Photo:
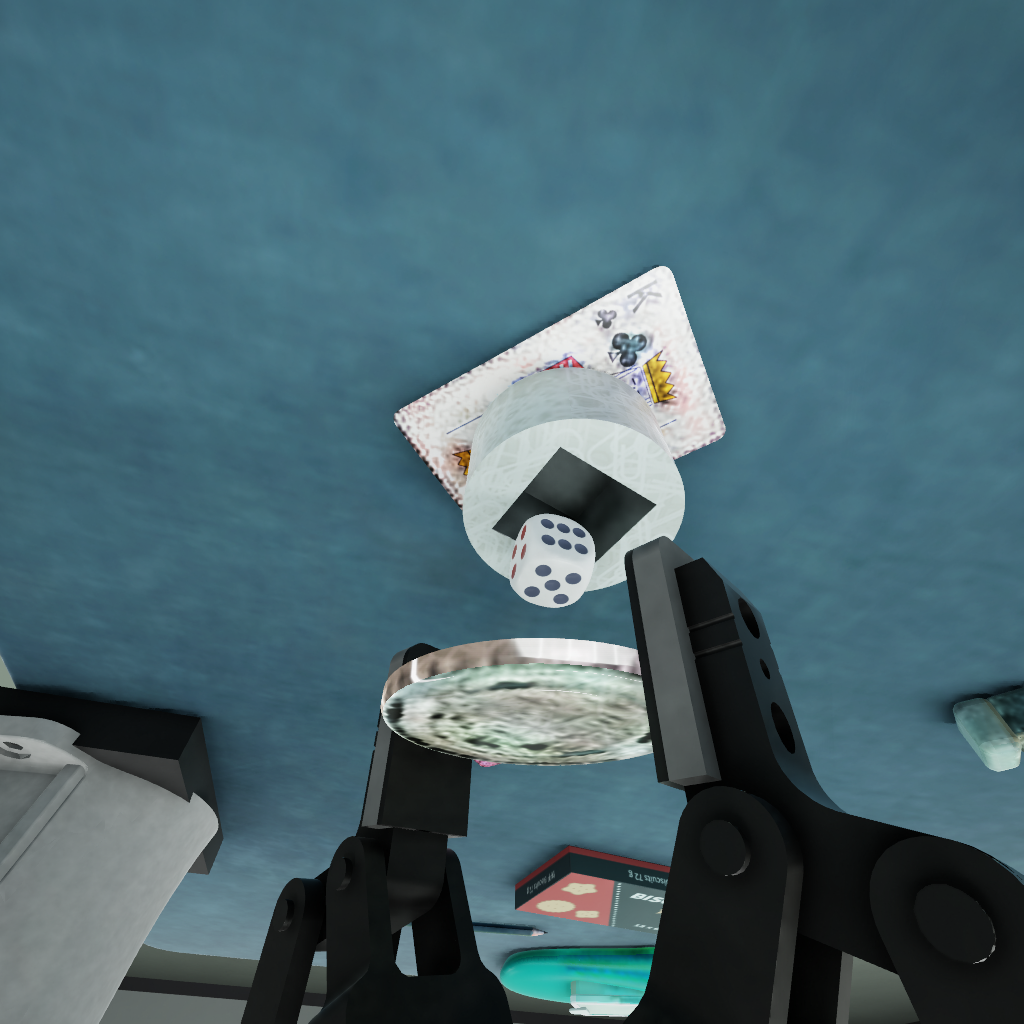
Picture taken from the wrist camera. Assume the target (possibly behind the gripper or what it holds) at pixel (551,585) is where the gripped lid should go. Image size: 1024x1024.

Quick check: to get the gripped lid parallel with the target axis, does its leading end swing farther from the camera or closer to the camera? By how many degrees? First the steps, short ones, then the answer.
If it were straight, the gripped lid would be seen about 59° from end-on
It's seen about 72° from end-on
Its rear end leans 72 - 59 = 13° farther from the camera, so its leading end points closer to the camera
=> farther, 13 degrees

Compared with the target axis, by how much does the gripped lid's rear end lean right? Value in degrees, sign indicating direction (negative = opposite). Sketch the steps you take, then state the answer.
Leading end at [540, 706]
10 mm back along its center line: [540, 762]
If it were straight, that would be at [541, 757]
The difference has a component of 1.0 px left
At about 5.58 px/mm, that's 1.0 / 5.58 = 0.2 mm
Its rear end leans asin(0.2 / 10) = 1° that way, so its leading end points right
=> -1
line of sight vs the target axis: 46 degrees
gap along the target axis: 32.1 mm
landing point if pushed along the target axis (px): [537, 584]
